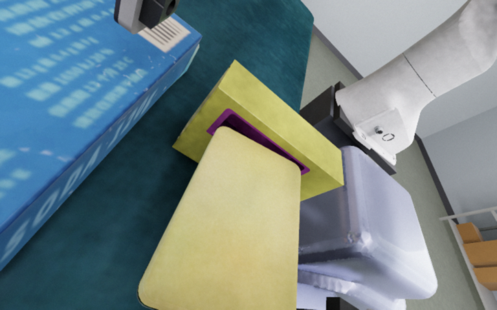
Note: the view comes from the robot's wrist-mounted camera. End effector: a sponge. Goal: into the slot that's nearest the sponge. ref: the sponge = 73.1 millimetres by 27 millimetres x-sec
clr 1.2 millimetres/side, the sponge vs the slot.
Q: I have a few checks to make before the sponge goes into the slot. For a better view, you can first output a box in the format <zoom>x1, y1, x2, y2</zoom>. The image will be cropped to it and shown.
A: <zoom>120, 30, 400, 310</zoom>
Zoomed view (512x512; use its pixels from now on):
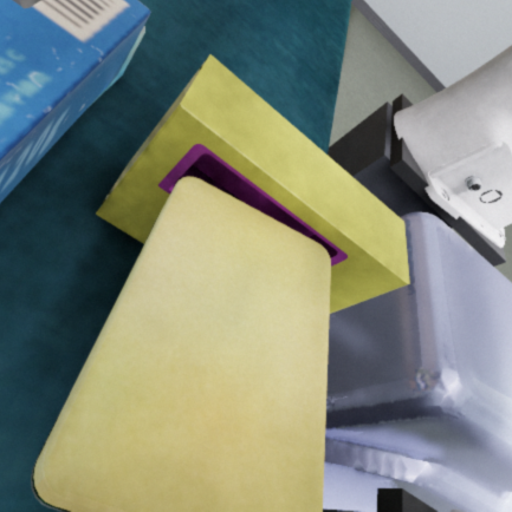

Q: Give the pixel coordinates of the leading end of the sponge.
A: [247, 228]

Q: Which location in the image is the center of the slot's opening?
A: [255, 221]

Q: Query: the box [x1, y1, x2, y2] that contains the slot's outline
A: [168, 151, 340, 276]

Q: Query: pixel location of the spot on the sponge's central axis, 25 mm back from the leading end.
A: [235, 271]

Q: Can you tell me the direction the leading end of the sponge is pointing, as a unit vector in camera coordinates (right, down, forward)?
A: [0.20, -0.69, 0.70]

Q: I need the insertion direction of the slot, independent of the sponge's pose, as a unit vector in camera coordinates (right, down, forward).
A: [0.22, -0.72, 0.65]

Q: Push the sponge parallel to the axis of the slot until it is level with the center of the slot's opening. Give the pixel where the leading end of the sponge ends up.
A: [248, 224]

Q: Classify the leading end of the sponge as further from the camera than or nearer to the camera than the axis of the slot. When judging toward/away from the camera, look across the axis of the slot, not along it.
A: Further

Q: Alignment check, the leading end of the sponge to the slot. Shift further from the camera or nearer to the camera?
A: Nearer

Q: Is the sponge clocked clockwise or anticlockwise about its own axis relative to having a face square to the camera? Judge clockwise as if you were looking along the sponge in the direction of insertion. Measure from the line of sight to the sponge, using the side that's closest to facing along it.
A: Clockwise

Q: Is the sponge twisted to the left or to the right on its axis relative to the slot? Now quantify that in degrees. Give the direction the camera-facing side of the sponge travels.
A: 10° left

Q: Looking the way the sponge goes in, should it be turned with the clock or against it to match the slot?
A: With it

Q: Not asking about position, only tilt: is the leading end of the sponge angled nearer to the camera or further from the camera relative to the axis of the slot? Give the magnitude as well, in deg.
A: 3° further

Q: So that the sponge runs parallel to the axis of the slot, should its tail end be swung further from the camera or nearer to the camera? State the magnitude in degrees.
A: 3° further
